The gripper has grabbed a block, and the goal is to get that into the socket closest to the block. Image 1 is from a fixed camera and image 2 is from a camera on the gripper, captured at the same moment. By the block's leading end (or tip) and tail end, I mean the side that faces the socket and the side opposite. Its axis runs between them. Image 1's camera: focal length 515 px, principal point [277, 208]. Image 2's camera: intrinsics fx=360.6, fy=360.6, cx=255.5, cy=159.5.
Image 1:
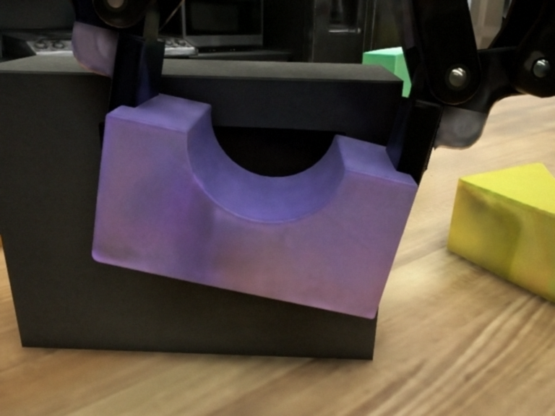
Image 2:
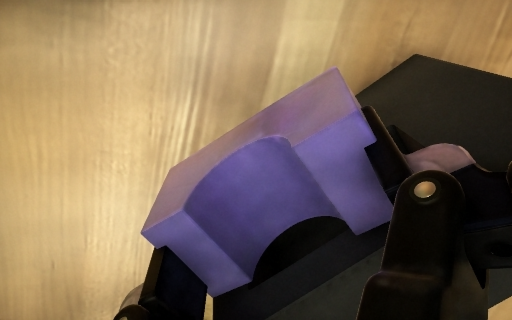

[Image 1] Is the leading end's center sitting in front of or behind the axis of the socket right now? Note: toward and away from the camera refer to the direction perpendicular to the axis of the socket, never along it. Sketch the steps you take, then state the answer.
Image 1: leading end at [257, 178], socket at [222, 187]
Image 2: leading end at [300, 219], socket at [326, 200]
Let g be the gap along the axis, d the offset away from image 1's camera, and s the offset to the right in image 1
s ≈ 9.9 mm
In image 1 it looks -6.5 mm out along the axis: 0.36 g + 0.93 d - 0.08 s = -6.5
In image 2 it looks -0.1 mm out along the axis: 0.83 g + 0.53 d + 0.19 s = -0.1
Solving: g = 2.0 mm, d = -6.9 mm
Answer: in front
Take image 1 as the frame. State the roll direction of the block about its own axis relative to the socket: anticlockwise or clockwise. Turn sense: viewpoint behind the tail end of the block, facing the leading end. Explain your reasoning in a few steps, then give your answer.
Across its leading end, its midline runs from [138, 152] to [374, 204]
Matched to the socket, that would run from [138, 174] to [378, 183]
So it's rolled about 11° clockwise
Answer: clockwise
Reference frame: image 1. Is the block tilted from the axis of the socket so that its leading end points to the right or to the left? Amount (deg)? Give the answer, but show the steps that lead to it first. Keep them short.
Leading end at [257, 178]
30 mm back along its center line: [248, 213]
If it were straight, that would be at [250, 215]
The difference has a component of 2.0 px to the left
At about 3.84 px/mm, that's 2.0 / 3.84 = 0.5 mm
Its tail end leans asin(0.5 / 30) = 1° that way, so its leading end points to the right
Answer: 1 deg right
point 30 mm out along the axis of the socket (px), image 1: [207, 224]
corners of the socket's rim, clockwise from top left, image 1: [96, 121], [346, 128], [337, 248], [109, 240]
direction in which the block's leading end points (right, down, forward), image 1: [0.04, -0.35, 0.93]
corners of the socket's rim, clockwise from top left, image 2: [240, 225], [391, 123], [451, 164], [248, 293]
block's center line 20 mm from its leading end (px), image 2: [270, 181]
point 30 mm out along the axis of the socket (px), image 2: [282, 140]
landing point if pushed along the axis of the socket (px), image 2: [303, 223]
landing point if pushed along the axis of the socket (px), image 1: [257, 176]
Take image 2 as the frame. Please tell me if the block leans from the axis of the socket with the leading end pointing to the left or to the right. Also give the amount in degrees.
1 deg left
